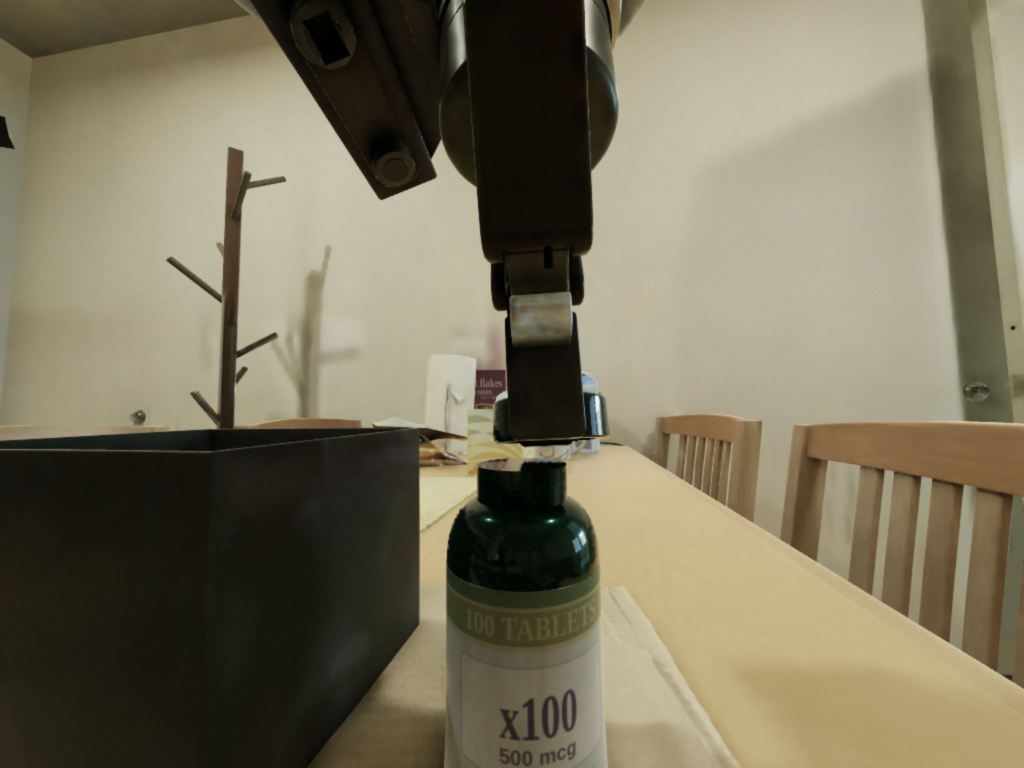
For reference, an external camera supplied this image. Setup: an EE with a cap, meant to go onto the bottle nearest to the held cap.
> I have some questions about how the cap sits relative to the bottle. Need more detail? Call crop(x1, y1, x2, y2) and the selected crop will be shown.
crop(400, 300, 690, 590)
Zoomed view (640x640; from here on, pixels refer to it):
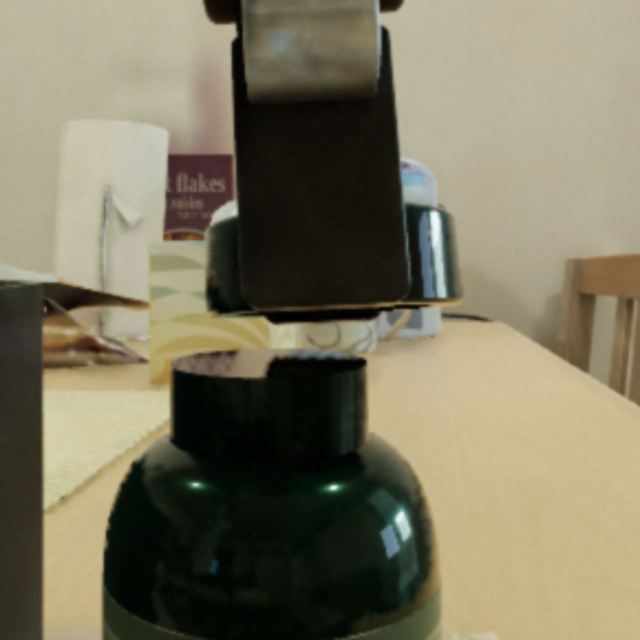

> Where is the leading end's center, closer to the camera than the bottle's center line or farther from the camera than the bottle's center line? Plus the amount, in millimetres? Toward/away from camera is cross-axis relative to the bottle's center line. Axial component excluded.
Can't tell exactly from this view: somewhere between 7.0 mm closer and 3.0 mm farther. A closer look or another angle would help.

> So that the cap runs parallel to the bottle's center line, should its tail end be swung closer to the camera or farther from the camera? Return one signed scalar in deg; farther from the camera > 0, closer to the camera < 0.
-6.8

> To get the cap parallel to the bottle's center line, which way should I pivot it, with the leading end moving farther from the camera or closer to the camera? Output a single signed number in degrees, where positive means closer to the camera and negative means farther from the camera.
-6.8

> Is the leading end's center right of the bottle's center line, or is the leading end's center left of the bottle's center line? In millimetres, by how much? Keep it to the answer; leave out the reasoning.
Right, 10.3 mm

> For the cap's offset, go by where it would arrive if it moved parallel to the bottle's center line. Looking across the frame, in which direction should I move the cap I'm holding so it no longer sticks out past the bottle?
To the left.
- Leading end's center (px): (333, 310)
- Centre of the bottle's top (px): (267, 361)
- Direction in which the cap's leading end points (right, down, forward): [0.04, 0.98, -0.19]

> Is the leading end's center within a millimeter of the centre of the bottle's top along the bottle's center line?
No
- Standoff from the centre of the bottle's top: 7.6 mm
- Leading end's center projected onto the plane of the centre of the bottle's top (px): (334, 360)
